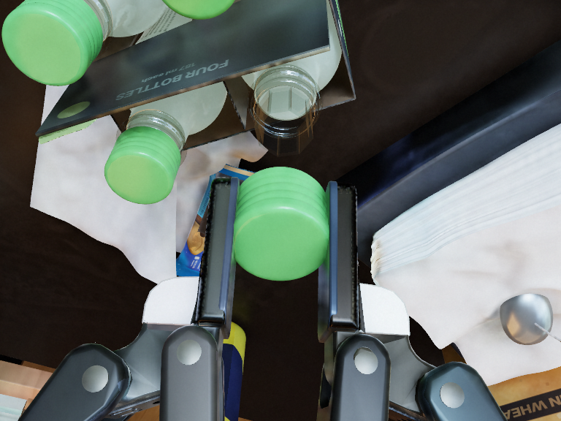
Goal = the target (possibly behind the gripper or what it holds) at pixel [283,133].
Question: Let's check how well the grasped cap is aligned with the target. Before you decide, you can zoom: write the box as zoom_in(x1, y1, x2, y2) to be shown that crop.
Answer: zoom_in(140, 40, 450, 350)
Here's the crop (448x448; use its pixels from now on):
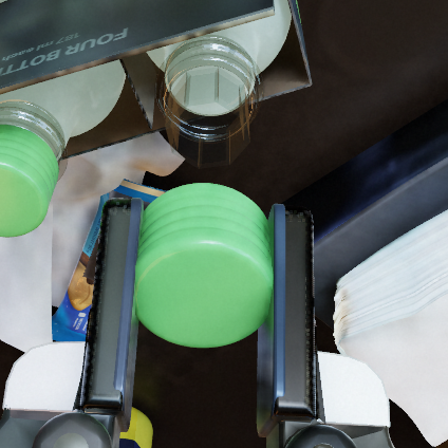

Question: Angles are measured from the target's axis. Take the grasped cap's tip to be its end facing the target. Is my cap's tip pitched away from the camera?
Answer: Yes.

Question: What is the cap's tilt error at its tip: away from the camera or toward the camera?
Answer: The tip is off by 3° away from the camera.

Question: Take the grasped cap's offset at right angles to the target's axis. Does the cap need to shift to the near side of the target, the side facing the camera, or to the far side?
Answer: far
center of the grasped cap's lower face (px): (203,236)
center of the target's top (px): (207,134)
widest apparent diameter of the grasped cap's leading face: 135 px
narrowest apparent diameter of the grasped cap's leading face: 107 px
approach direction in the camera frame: [0.03, -0.67, 0.75]
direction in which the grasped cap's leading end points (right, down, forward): [0.01, -0.62, 0.78]
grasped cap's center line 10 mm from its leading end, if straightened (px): (201,273)
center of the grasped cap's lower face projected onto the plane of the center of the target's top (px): (208,117)
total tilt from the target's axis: 4°
